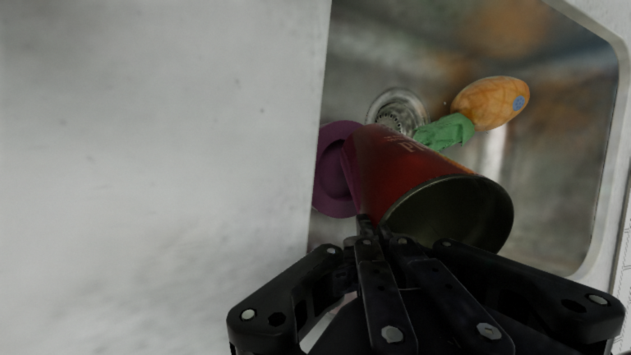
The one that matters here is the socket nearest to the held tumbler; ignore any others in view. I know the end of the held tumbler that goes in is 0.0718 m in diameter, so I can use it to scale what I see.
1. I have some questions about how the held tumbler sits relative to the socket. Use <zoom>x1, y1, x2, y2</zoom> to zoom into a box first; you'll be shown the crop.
<zoom>230, 0, 580, 350</zoom>
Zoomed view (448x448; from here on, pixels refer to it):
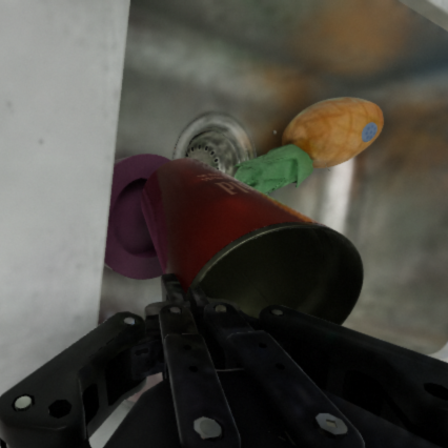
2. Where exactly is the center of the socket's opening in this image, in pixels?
(149,217)
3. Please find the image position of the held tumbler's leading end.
(179,196)
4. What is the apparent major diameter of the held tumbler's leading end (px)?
82 px
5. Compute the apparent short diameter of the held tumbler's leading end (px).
70 px
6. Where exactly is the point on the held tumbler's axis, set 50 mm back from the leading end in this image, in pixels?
(201,222)
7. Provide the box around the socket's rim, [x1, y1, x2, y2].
[111, 176, 182, 257]
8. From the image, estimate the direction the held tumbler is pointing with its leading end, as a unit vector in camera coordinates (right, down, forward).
[-0.12, -0.45, 0.88]
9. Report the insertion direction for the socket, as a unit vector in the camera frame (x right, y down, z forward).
[-0.39, -0.10, 0.92]
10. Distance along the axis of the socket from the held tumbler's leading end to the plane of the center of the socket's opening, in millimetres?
21.0 mm
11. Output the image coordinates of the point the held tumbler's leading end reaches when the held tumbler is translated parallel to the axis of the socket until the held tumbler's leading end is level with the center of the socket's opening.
(166,196)
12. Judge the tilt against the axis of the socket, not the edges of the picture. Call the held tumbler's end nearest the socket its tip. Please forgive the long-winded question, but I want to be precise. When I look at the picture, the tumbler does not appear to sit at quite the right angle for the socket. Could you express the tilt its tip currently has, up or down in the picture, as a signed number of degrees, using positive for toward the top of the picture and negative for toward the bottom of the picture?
+22°
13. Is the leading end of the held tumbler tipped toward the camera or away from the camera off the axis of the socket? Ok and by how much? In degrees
Away, 14 degrees
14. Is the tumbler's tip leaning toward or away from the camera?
It's leaning away from the camera.
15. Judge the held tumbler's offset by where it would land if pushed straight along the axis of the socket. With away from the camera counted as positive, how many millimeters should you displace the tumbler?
-16.4 mm
